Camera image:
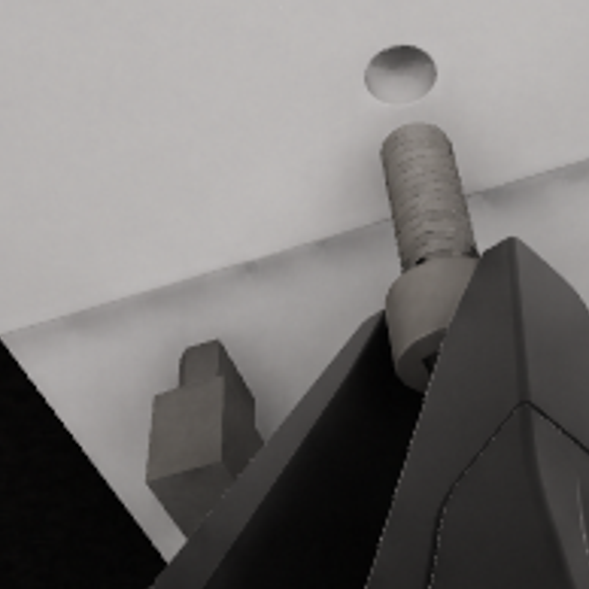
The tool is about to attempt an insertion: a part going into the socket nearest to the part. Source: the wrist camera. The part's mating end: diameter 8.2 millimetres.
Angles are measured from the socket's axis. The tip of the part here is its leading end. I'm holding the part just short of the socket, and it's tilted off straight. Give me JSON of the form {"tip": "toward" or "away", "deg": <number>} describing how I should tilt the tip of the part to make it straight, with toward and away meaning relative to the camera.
{"tip": "away", "deg": 10}
